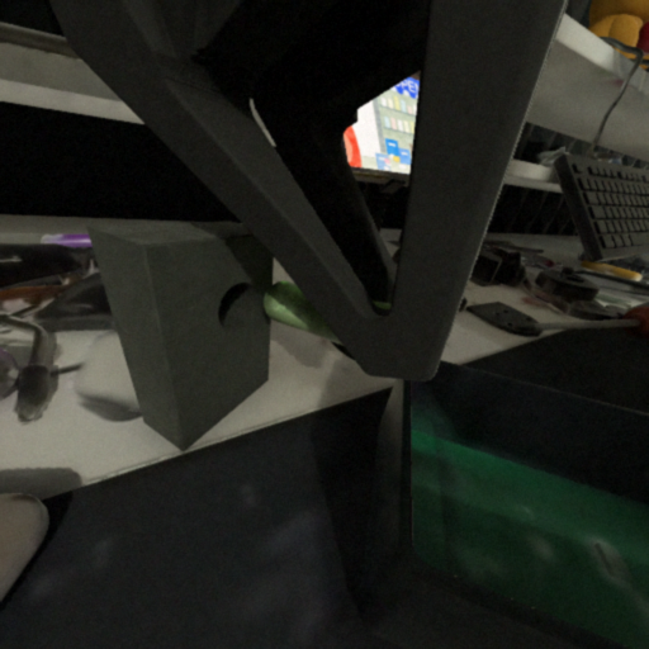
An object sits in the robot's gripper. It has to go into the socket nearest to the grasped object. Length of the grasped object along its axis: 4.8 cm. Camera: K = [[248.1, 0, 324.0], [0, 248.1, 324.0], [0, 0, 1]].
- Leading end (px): [276, 299]
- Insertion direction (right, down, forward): [-0.88, -0.33, 0.35]
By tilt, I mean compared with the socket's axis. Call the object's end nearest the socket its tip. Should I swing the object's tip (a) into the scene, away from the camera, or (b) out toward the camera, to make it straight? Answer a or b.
b
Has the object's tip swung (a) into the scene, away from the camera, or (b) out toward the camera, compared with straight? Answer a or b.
a
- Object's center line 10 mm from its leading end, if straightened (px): [301, 308]
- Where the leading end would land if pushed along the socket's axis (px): [264, 294]
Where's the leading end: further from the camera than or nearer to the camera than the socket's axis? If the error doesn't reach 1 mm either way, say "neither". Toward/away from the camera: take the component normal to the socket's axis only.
Further
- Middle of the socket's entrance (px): [240, 307]
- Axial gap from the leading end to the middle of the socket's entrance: 5.1 mm
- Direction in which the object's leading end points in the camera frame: [-0.75, -0.25, 0.61]
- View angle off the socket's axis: 51°
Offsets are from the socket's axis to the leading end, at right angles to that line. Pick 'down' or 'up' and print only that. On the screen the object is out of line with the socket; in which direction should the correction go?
down
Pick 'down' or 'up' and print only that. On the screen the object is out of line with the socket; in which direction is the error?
up
